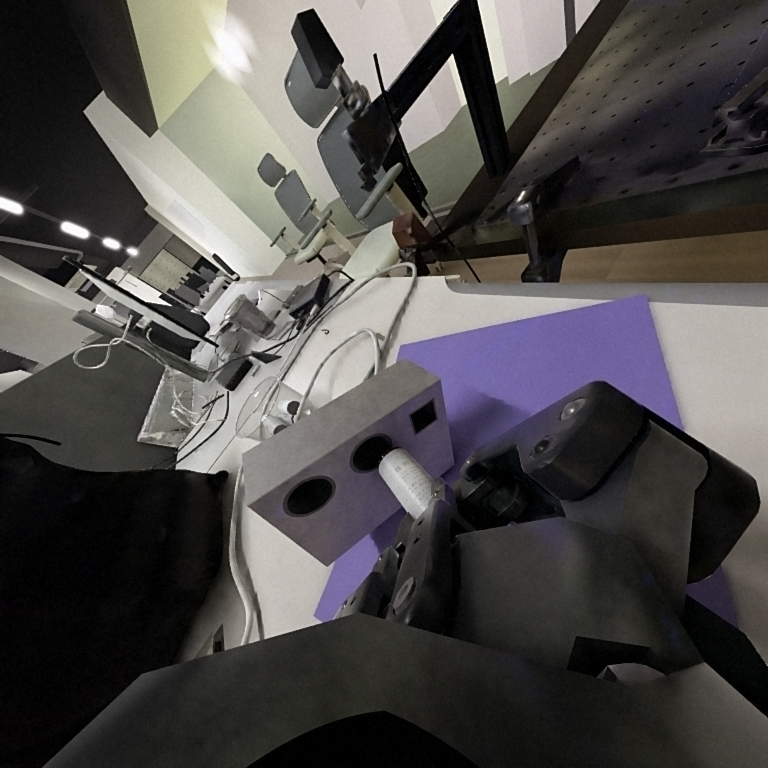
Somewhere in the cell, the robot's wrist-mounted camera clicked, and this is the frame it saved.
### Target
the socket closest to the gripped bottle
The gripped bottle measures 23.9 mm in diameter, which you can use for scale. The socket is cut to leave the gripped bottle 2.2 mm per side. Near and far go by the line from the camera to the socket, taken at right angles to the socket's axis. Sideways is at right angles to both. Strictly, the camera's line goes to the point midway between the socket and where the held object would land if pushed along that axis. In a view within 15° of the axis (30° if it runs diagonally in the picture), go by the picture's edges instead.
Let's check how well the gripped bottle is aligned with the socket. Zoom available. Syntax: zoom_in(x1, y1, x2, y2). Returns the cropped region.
zoom_in(300, 410, 430, 540)
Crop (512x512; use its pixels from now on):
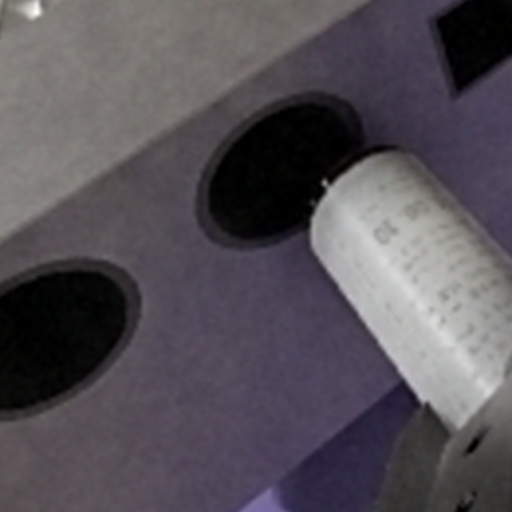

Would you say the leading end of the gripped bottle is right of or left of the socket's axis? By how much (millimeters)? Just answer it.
7.9 mm right

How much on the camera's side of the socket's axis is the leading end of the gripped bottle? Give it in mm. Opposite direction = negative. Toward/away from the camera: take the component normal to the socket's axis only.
-11.1

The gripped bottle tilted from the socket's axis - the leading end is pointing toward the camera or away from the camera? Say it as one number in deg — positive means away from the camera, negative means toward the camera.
0

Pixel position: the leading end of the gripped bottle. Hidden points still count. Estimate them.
(358, 194)

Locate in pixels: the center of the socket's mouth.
(283, 172)

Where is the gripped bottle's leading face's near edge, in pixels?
(333, 160)

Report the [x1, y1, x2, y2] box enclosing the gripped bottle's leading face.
[300, 139, 412, 247]

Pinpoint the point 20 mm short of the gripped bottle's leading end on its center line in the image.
(423, 274)

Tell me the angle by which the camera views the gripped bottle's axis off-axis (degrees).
54

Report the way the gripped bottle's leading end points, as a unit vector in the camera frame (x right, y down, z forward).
[-0.51, -0.40, 0.76]

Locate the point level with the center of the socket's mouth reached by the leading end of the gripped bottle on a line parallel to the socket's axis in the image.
(342, 174)

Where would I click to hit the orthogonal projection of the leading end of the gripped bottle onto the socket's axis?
(298, 193)
